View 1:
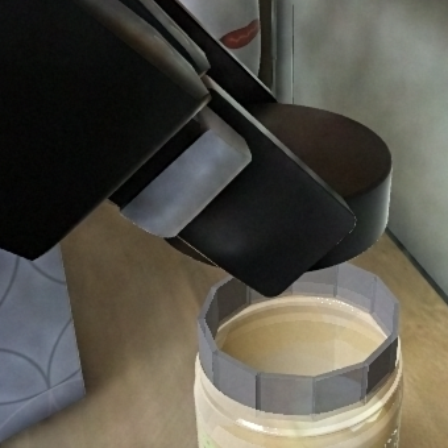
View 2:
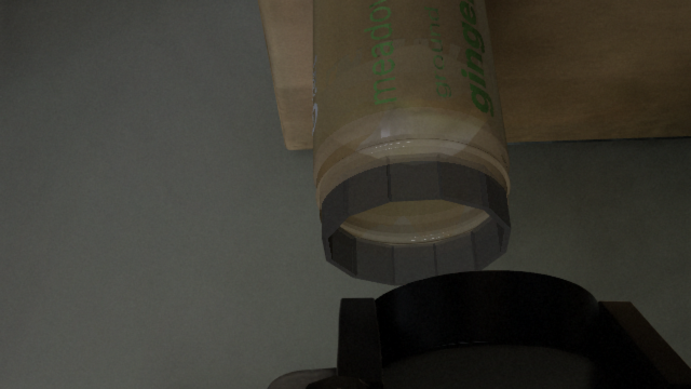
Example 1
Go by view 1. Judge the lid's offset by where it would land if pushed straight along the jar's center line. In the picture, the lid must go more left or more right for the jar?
More right
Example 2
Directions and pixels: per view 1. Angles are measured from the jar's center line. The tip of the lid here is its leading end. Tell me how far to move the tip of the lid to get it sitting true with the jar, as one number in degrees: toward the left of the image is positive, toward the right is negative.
-2°
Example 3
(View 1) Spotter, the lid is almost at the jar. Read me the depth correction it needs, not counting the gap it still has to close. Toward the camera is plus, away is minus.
+10.4 mm
